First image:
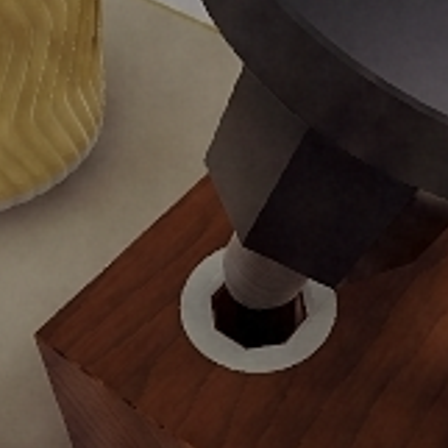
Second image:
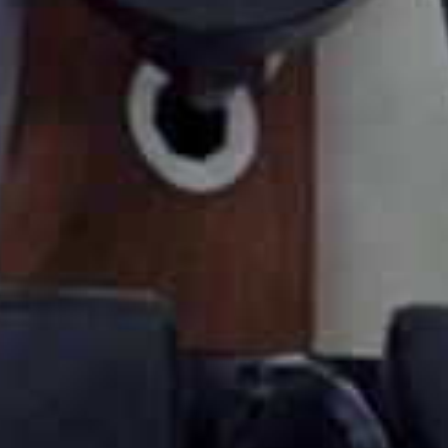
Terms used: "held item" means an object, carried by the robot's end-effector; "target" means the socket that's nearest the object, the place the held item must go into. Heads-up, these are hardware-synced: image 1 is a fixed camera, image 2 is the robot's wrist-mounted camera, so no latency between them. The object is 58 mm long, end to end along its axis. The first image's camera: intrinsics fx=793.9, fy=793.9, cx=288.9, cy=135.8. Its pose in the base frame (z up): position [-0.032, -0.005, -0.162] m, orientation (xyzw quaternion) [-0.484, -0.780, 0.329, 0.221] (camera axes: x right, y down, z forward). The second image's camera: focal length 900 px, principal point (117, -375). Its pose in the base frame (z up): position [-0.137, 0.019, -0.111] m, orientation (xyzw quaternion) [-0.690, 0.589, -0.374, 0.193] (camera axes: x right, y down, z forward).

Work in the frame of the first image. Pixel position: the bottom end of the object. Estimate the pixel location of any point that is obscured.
(254, 281)
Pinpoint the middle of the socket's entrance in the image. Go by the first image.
(258, 302)
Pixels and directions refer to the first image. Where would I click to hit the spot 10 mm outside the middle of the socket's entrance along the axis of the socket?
(258, 253)
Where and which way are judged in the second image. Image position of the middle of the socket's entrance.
(193, 114)
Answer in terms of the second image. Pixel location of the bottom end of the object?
(206, 84)
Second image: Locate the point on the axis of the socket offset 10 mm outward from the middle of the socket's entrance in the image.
(217, 89)
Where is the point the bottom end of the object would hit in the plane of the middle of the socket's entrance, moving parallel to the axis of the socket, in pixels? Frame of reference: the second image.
(190, 101)
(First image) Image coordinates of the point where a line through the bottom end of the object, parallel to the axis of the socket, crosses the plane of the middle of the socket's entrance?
(254, 313)
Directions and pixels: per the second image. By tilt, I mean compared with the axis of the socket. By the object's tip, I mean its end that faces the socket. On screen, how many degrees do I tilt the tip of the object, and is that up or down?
2.4°, up
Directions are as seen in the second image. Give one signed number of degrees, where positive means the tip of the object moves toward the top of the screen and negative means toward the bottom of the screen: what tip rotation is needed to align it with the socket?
2.4
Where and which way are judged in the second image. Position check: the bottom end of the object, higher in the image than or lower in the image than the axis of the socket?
higher
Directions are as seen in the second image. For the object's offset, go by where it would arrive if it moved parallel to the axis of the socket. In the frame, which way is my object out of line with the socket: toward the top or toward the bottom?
top
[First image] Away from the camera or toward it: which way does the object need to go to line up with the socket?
away
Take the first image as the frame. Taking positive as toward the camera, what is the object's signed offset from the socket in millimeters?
+1.8 mm
